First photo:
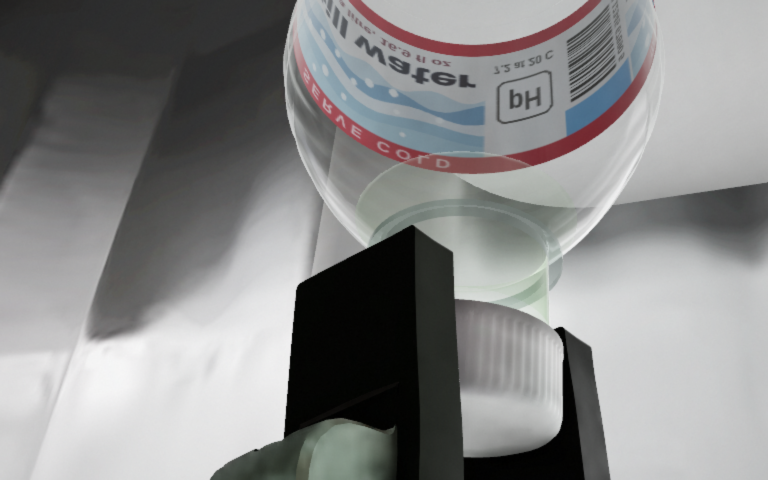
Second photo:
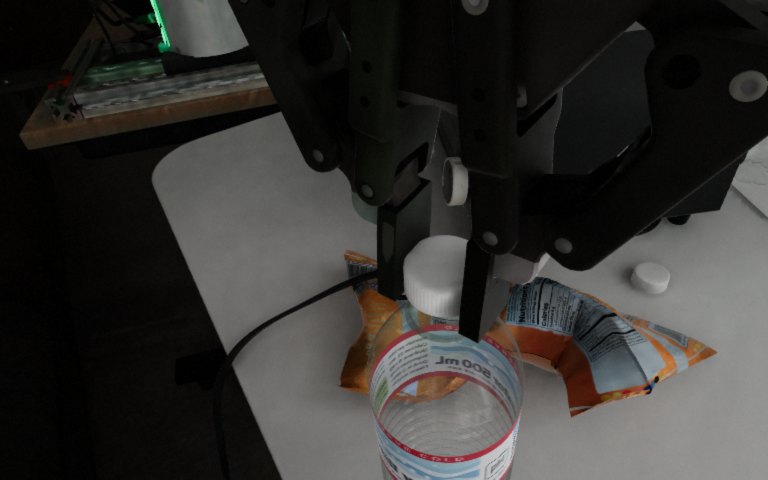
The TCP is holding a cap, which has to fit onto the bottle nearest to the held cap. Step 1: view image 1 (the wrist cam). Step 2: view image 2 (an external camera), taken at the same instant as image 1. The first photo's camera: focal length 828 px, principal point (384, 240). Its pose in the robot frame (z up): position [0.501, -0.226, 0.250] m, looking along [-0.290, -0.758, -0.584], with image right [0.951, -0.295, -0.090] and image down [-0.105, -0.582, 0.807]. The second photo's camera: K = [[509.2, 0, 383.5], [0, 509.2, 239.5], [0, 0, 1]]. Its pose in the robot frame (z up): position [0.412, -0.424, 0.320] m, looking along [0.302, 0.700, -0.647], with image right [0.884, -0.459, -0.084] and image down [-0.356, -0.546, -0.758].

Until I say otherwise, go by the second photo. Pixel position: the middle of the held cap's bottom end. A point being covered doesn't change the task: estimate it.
(444, 284)

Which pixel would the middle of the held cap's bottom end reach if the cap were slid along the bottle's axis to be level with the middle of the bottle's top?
(444, 309)

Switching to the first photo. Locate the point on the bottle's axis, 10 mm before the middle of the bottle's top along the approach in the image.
(460, 329)

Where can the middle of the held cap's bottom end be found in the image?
(459, 346)

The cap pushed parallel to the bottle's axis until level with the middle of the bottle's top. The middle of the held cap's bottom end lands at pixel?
(462, 269)

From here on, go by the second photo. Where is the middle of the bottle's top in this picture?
(444, 308)

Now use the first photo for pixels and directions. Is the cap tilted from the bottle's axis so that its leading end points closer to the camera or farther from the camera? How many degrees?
4° closer

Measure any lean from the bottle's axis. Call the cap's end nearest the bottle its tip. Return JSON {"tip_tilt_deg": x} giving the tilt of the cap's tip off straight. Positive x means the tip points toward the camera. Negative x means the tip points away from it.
{"tip_tilt_deg": 4}

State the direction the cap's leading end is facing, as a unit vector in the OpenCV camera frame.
[0.10, -0.85, 0.52]

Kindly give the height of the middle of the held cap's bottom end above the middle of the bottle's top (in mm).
12.5

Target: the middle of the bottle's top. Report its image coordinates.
(463, 268)

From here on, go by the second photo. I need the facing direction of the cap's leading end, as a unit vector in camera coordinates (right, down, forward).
[0.08, 0.71, 0.70]

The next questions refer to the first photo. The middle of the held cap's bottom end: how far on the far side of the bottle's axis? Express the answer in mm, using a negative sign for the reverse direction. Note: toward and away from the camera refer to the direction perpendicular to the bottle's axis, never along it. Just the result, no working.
0.4

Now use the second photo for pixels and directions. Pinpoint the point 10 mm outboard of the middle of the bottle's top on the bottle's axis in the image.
(443, 288)
